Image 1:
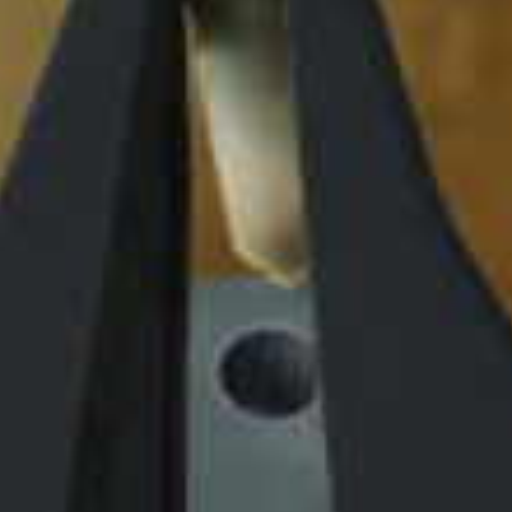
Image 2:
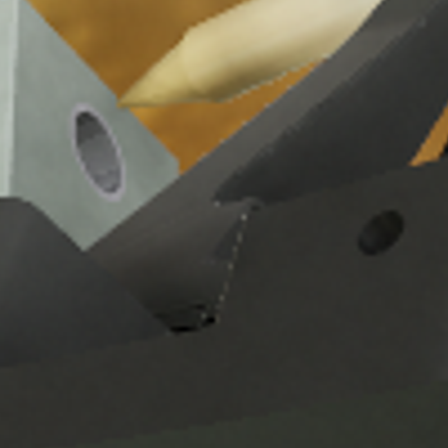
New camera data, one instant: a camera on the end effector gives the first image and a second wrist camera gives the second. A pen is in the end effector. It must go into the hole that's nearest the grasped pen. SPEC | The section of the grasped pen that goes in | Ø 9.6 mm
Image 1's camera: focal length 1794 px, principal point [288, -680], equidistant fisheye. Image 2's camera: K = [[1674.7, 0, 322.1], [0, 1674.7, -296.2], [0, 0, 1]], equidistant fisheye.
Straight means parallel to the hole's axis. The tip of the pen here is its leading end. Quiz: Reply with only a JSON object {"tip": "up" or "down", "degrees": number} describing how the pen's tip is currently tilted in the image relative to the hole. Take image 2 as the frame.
{"tip": "down", "degrees": 2}
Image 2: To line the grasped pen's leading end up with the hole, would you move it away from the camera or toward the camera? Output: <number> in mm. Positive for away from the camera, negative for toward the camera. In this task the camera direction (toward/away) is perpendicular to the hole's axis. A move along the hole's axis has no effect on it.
-9
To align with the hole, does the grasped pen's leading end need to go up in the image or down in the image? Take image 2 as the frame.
down
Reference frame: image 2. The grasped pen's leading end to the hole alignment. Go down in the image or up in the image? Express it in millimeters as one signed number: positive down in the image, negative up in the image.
4
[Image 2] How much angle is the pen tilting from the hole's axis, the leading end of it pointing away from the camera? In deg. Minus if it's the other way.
8
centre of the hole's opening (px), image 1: [272, 373]
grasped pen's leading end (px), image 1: [290, 285]
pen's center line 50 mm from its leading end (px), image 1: [248, 29]
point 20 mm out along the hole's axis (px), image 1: [281, 276]
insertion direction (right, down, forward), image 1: [-0.05, 0.87, 0.49]
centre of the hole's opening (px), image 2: [98, 152]
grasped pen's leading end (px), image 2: [119, 105]
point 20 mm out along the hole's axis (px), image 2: [250, 93]
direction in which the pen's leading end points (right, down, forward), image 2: [-0.83, 0.46, 0.32]
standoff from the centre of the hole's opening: 1 mm
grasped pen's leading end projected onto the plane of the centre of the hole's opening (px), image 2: [113, 107]
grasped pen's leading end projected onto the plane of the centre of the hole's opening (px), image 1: [290, 289]
